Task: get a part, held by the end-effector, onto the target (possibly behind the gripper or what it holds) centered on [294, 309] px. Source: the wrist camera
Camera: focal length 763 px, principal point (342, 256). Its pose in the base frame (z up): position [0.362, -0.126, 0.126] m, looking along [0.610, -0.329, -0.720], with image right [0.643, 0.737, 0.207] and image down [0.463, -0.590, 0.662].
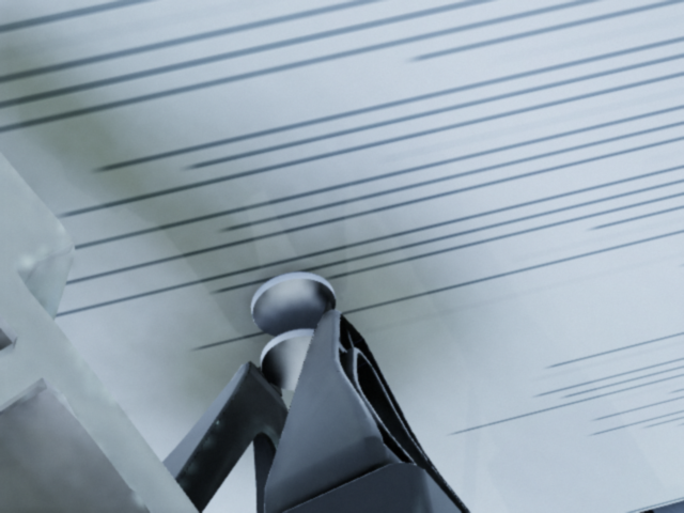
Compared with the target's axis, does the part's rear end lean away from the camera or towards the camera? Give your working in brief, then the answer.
If it were straight, the part would be seen about 50° from end-on
It's seen about 49° from end-on
Its rear end leans 50 - 49 = 1° towards the camera, so its leading end points away from the camera
=> Towards
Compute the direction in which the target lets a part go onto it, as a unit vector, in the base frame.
[0.00, 0.00, -1.00]
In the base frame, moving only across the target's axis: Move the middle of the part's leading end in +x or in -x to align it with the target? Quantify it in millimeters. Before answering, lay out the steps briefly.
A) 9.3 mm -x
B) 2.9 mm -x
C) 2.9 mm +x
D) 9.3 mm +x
Move right ≈ 0.8 mm, along [0.57, 0.82, 0.00]
Move away from the camera ≈ -11.9 mm, along [0.82, -0.57, 0.00]
x: 0.8 × 0.57 + -11.9 × 0.82 = -9.3 mm
=> A
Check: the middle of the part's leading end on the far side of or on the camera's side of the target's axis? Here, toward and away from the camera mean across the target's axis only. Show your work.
Leading end at (301, 354), target at (294, 309)
Gap along the axis ≈ 3.7 mm
Pushed straight on, it lands at (299, 342)
Its miss has a component of 33.5 px away from the camera
Scale that way ≈ 2.81 px/mm
Offset = 33.5 / 2.81 = 11.9 mm
=> Far side
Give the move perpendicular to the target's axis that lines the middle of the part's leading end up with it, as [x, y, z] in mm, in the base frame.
[-9.4, 7.4, 0.0]
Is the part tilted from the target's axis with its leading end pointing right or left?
Right
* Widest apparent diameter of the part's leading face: 82 px
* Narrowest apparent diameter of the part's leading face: 54 px
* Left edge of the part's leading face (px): (261, 361)
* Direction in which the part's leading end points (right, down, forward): [-0.13, -0.66, 0.74]
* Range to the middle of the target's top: 17.9 cm
